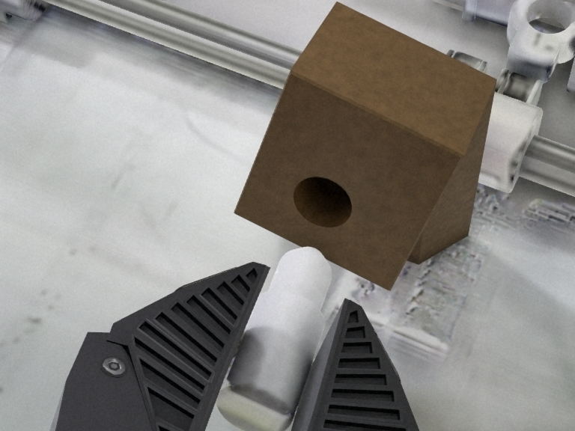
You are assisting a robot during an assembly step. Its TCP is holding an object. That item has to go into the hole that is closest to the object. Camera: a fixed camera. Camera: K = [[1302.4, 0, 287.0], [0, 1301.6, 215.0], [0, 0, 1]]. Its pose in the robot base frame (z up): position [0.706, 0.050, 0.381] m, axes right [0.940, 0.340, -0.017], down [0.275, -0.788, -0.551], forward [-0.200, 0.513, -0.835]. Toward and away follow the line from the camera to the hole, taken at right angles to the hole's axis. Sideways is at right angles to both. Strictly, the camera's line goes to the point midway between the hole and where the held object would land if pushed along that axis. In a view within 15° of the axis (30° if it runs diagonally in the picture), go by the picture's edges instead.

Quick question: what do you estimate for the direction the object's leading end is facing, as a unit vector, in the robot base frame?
[-0.07, 0.98, -0.20]
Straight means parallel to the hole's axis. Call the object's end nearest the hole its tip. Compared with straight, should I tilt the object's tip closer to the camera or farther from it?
Farther from the camera.
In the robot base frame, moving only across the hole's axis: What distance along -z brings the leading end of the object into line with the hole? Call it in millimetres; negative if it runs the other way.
-5
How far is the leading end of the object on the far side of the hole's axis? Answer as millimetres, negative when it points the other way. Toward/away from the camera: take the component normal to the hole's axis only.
5
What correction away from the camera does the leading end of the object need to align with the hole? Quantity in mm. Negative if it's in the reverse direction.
-5
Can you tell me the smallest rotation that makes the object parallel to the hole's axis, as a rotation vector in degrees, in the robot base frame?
[-7, -1, -4]
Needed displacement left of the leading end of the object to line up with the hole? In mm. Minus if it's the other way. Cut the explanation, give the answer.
4
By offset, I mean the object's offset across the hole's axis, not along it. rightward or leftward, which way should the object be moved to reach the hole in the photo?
leftward
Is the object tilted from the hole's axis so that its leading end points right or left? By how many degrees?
6° left
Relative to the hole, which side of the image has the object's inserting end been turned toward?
Left
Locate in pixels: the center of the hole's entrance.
(322, 202)
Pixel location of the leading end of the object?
(311, 254)
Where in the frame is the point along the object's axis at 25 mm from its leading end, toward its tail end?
(284, 326)
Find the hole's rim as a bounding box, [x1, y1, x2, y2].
[293, 176, 351, 227]
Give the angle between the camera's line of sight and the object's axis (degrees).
48
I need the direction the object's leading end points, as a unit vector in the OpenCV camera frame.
[0.27, -0.68, 0.68]
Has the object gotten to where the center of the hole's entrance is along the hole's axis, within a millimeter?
No
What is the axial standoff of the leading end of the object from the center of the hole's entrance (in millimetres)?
15
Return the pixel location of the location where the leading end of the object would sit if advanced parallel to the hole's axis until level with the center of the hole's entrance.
(328, 221)
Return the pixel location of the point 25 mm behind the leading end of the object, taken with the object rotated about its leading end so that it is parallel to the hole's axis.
(278, 316)
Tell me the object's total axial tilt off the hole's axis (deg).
8
